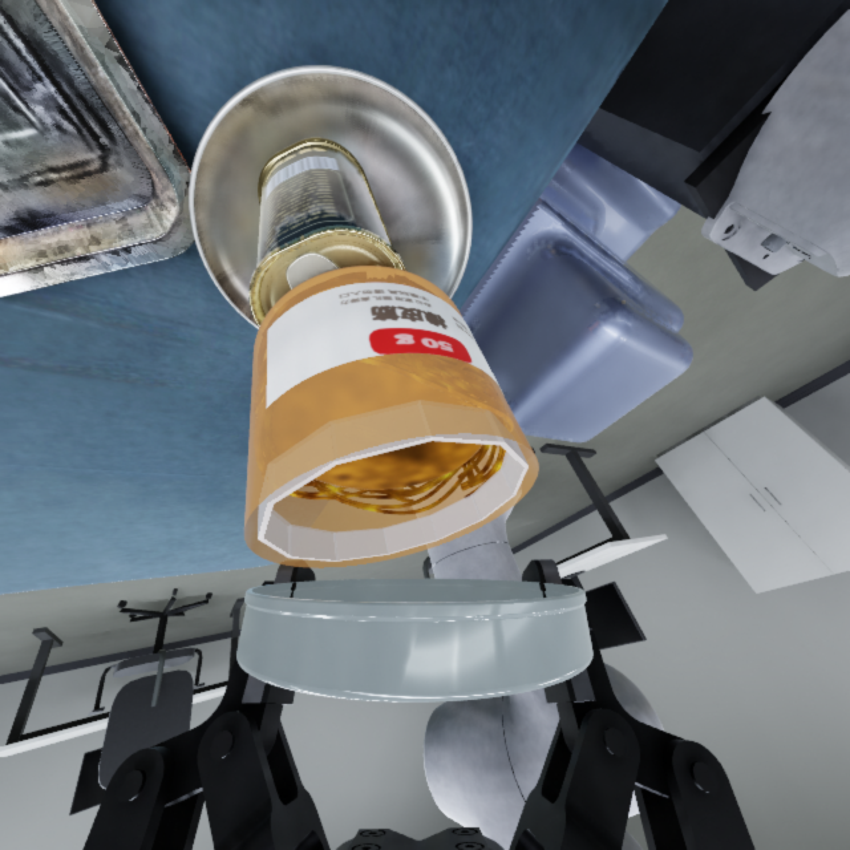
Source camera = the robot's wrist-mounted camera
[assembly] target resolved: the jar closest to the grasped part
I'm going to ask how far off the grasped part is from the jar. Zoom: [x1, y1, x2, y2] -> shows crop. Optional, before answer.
[180, 370, 660, 850]
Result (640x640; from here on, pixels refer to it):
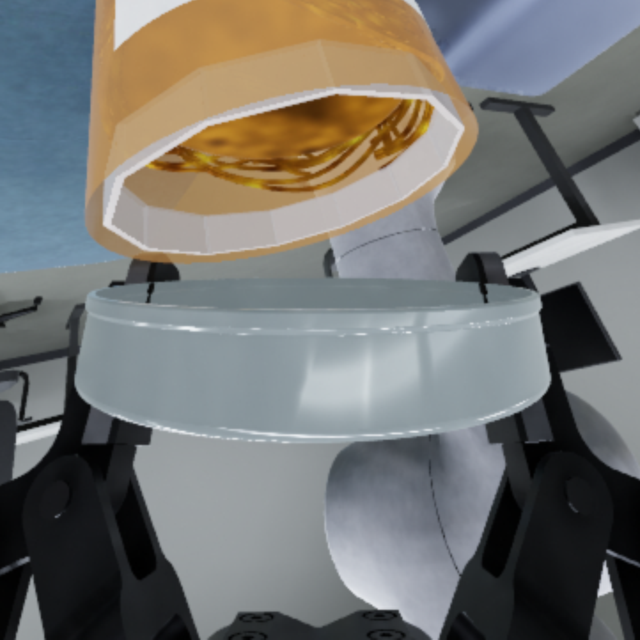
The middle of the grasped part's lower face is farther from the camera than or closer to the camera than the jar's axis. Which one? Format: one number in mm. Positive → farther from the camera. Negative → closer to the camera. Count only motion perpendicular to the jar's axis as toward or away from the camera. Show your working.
Leading end at [315, 286], jar at [297, 192]
Gap along the axis ≈ 18.7 mm
Pushed straight on, it lands at [296, 201]
Its miss has a component of 8.9 px farther from the camera
Scale that way ≈ 1.55 px/mm
Offset = 8.9 / 1.55 = 5.7 mm
=> +5.7
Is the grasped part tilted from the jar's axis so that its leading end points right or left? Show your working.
Leading end at [315, 286]
10 mm back along its center line: [315, 342]
If it were straight, that would be at [328, 341]
The difference has a component of 12.9 px left
At about 5.13 px/mm, that's 12.9 / 5.13 = 2.5 mm
Its back end leans asin(2.5 / 10) = 14° that way, so its leading end points right
=> right
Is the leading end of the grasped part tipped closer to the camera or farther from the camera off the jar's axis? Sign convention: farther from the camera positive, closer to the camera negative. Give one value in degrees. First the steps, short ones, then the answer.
If it were straight, the grasped part would be seen about 81° from end-on
It's seen about 93° from end-on
Its back end leans 93 - 81 = 12° farther from the camera, so its leading end points closer to the camera
=> -12
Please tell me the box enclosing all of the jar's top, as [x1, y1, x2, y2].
[104, 90, 461, 254]
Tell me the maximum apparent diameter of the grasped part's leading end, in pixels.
450
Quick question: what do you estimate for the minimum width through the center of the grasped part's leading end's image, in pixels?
34
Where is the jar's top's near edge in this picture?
[277, 101]
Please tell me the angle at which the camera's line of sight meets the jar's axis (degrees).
70
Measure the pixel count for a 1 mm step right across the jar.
4.5
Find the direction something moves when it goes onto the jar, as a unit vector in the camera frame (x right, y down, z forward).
[-0.25, -0.79, 0.56]
